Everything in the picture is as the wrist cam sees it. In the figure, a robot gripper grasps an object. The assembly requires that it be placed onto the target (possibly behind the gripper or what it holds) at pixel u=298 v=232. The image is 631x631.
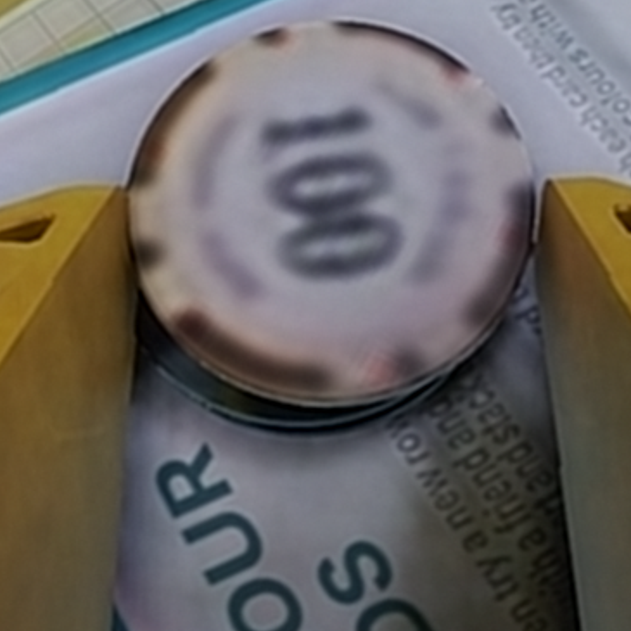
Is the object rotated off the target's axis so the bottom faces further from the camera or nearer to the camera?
further
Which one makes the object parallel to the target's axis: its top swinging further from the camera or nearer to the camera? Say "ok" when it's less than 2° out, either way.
further
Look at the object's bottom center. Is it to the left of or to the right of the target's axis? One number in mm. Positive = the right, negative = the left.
3.5
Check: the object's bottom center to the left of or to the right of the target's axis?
right
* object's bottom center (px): (330, 208)
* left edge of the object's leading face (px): (131, 232)
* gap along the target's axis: 5.0 mm
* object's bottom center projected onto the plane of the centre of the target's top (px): (332, 229)
